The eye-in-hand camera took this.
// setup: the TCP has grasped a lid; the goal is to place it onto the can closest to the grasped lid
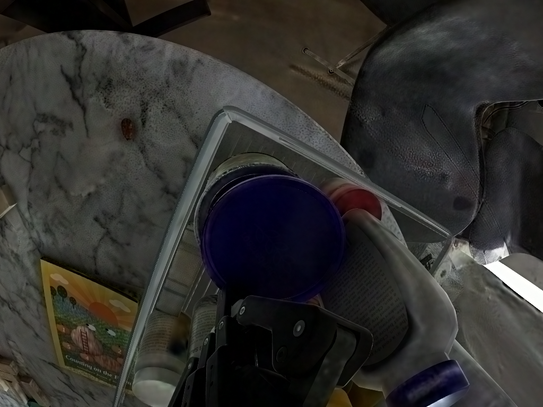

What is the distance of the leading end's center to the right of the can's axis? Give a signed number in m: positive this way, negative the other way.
0.006
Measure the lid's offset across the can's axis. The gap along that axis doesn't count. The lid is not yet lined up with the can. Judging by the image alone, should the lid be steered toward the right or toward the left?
Toward the left
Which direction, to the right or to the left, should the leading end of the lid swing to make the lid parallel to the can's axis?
Left
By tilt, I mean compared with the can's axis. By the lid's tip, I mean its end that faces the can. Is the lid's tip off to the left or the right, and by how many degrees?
The right, 3°
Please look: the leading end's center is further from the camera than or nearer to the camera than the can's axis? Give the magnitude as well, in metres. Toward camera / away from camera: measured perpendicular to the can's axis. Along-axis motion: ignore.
Further, 0.006 m
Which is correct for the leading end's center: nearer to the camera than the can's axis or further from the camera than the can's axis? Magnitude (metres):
Further, 0.006 m
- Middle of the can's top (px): (258, 227)
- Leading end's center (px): (273, 244)
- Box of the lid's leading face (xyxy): [203, 174, 340, 302]
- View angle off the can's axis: 22°
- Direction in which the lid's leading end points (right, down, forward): [-0.07, -0.26, 0.96]
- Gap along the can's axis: 0.018 m
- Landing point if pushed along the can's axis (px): (269, 233)
